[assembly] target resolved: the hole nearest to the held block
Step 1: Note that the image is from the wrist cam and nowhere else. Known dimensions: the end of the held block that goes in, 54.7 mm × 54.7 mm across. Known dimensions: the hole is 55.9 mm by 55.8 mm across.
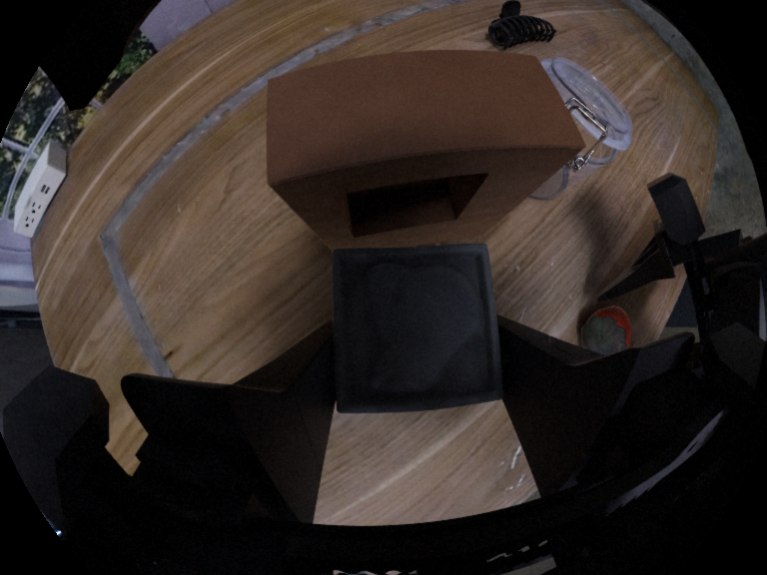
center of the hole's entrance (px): (409, 209)
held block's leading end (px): (407, 267)
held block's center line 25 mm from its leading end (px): (411, 325)
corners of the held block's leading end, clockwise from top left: (331, 247), (487, 240), (454, 281), (351, 286)
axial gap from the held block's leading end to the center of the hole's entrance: 24 mm
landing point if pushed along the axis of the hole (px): (396, 215)
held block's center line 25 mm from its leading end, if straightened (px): (418, 325)

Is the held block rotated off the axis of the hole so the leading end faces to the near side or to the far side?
far side

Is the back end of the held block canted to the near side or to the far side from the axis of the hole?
near side

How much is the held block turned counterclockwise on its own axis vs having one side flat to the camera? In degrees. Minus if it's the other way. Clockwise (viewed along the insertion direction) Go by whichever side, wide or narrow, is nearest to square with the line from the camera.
-5

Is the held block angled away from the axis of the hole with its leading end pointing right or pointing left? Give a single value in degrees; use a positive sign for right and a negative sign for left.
6

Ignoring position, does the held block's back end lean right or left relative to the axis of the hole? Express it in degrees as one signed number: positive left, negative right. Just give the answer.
6

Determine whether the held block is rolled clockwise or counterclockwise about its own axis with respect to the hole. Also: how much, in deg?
clockwise, 1°

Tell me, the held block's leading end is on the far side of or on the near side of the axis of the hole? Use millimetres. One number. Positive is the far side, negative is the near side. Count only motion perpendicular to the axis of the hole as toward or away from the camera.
4
